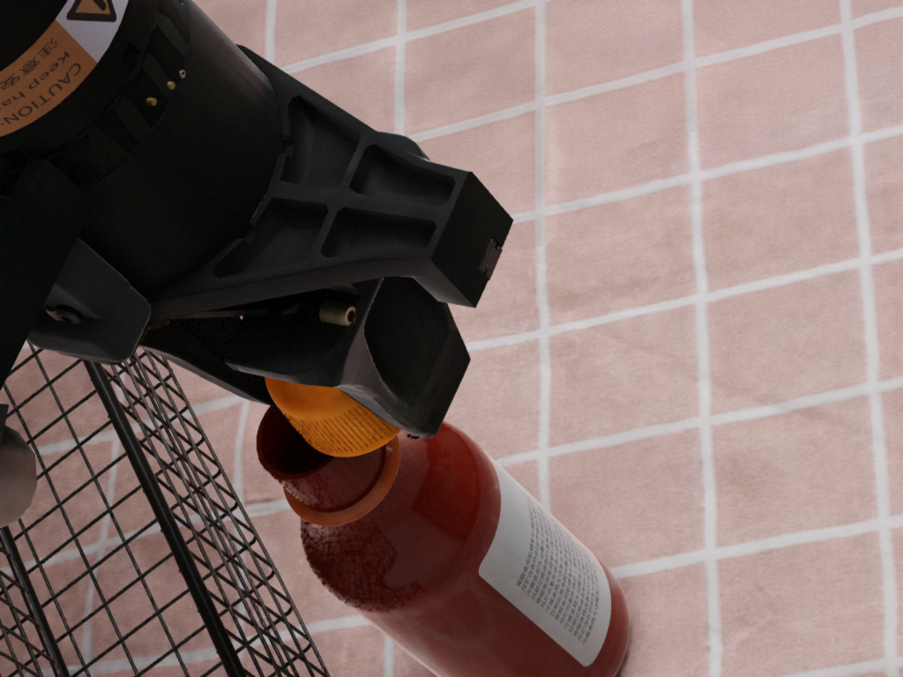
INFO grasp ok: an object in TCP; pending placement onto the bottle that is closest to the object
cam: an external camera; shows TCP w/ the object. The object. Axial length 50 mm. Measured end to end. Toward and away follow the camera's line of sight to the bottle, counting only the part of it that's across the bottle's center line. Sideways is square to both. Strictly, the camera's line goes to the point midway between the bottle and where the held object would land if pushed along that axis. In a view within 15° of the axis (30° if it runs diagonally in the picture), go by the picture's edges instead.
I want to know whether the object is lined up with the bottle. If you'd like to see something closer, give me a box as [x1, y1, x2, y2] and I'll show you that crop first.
[190, 230, 530, 570]
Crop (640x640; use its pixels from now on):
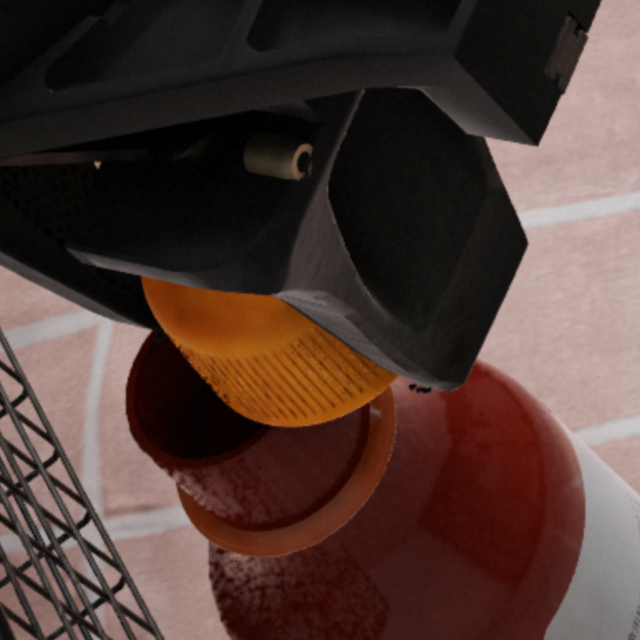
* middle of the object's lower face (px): [322, 305]
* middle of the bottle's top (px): [212, 377]
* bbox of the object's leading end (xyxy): [202, 185, 444, 428]
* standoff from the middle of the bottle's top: 3.9 mm
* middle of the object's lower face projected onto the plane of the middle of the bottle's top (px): [337, 319]

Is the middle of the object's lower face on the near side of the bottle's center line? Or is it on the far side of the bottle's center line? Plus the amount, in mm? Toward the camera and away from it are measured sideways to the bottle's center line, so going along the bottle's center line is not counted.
8.1 mm to the near side

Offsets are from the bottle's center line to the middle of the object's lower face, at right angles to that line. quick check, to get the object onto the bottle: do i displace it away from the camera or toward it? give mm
away from the camera, 8.1 mm

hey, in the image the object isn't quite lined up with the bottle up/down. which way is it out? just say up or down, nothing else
up

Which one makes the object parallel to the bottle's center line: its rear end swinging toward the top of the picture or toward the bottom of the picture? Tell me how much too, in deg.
1 degree down

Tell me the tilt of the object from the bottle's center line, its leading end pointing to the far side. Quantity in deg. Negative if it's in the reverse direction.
-1
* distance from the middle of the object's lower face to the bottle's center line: 17.2 mm
